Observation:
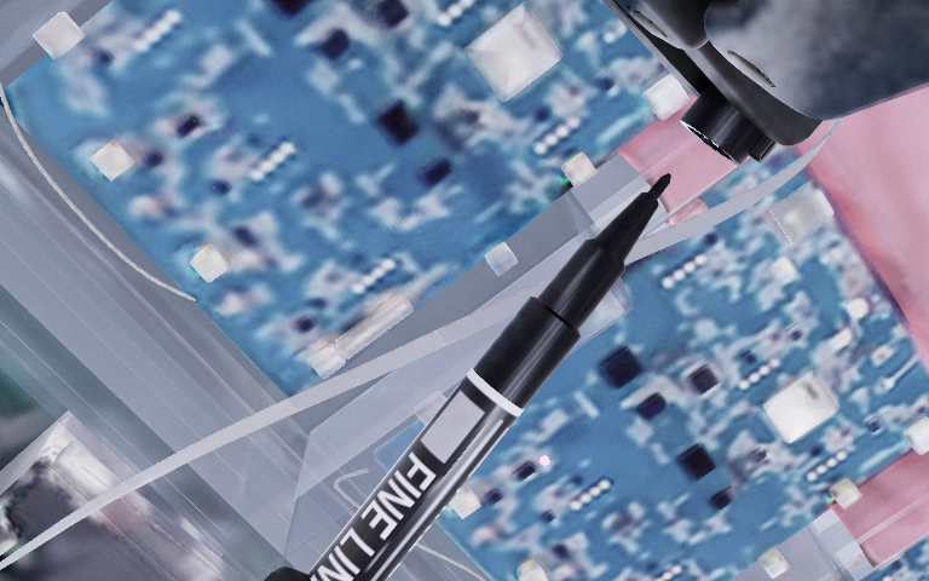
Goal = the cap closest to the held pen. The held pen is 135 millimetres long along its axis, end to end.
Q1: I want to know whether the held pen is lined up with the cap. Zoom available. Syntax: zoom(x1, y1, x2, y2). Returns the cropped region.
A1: zoom(530, 60, 830, 360)
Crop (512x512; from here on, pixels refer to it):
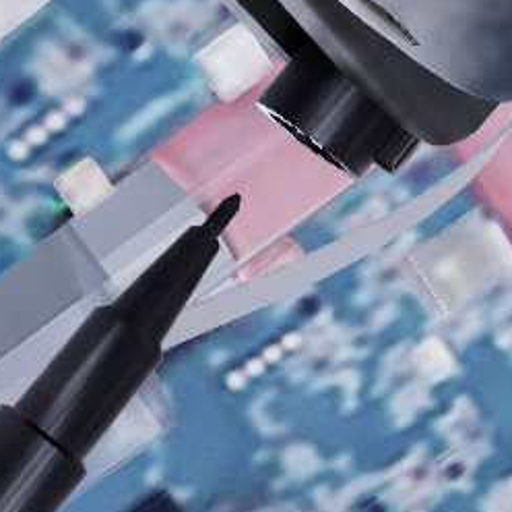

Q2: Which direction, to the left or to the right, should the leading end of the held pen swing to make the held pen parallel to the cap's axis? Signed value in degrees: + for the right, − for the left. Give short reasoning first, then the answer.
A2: Leading end at (238, 195)
20 mm back along its center line: (91, 379)
If it were straight, that would be at (90, 377)
The difference has a component of 2.2 px to the right
At about 11.6 px/mm, that's 2.2 / 11.6 = 0.2 mm
Its rear end leans asin(0.2 / 20) = 1° that way, so its leading end points to the left
Answer: 1

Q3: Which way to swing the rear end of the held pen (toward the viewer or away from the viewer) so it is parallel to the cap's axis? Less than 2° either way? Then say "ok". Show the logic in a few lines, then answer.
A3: If it were straight, the held pen would be seen about 88° from end-on
It's seen about 79° from end-on
Its rear end leans 88 - 79 = 9° toward the viewer, so its leading end points away from the viewer
Answer: away
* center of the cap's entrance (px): (307, 140)
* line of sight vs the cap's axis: 85°
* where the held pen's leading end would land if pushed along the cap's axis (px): (292, 129)
